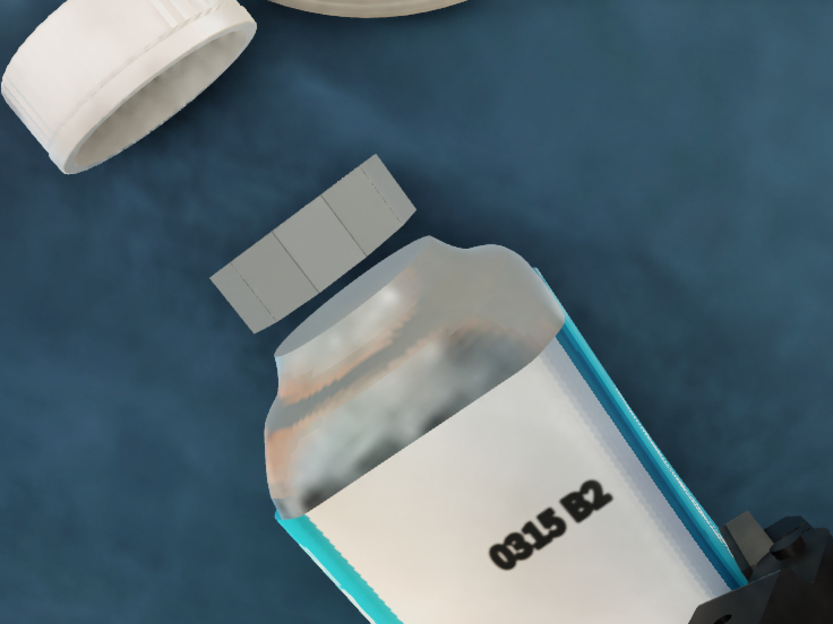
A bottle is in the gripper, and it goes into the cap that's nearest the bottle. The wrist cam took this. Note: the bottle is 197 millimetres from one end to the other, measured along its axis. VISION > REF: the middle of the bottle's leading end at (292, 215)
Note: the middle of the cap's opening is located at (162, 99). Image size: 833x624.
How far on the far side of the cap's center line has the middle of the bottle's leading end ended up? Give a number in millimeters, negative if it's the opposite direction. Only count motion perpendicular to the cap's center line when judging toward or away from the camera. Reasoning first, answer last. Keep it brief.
Leading end at (292, 215), cap at (162, 99)
Gap along the axis ≈ 27.2 mm
Pushed straight in, it lands at (179, 76)
Its miss has a component of 7.6 px towards the camera
Scale that way ≈ 1.16 px/mm
Offset = 7.6 / 1.16 = 6.6 mm
Final answer: -6.6
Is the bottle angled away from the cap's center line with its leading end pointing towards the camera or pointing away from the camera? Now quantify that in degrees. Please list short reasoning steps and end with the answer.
Leading end at (292, 215)
50 mm back along its center line: (470, 445)
If it were straight, that would be at (475, 439)
The difference has a component of 2.0 px towards the camera
At about 2.09 px/mm, that's 2.0 / 2.09 = 1.0 mm
Its tail end leans asin(1.0 / 50) = 1° that way, so its leading end points away from the camera
Final answer: 1° away
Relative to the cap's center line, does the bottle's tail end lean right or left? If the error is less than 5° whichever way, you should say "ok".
ok
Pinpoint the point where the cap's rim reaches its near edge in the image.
(146, 83)
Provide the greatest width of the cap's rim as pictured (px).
216
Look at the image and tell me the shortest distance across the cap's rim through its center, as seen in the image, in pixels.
39
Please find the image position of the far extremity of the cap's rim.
(174, 112)
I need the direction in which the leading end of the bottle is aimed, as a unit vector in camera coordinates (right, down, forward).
[-0.59, -0.78, -0.20]
